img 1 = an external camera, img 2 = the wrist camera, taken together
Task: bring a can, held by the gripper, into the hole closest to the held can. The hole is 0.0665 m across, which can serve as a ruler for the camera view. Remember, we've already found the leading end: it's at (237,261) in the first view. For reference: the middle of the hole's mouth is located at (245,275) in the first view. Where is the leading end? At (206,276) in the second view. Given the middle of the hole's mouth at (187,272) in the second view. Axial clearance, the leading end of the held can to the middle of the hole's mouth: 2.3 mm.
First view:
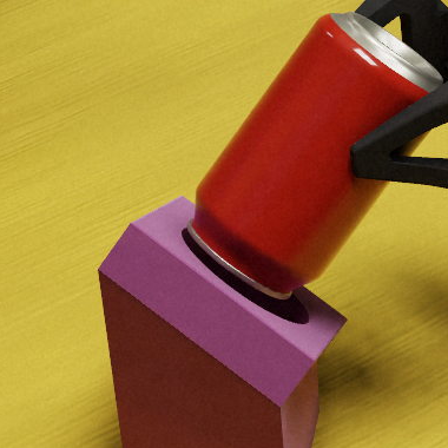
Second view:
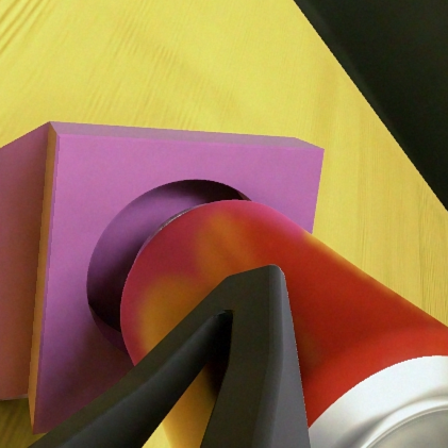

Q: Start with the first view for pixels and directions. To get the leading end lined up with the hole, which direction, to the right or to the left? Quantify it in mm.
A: 6.3 mm right
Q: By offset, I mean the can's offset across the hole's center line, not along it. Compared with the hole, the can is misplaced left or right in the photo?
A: Left
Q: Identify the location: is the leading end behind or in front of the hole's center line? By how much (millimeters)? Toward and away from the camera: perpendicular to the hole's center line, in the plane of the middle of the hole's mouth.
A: 1.2 mm behind
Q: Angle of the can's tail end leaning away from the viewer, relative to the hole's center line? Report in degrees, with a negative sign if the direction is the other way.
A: 0
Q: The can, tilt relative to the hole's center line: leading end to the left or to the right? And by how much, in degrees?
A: 0 deg
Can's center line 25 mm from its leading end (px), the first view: (270,215)
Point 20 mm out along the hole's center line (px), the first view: (272,238)
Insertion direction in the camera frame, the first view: [-0.56, 0.80, 0.23]
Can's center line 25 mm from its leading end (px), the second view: (233,308)
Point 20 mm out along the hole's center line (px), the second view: (206,297)
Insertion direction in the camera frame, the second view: [-0.45, -0.19, 0.88]
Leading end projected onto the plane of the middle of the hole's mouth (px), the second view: (204,274)
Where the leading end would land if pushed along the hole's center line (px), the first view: (234,266)
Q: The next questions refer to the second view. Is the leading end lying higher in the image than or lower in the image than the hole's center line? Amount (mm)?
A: 1.7 mm lower
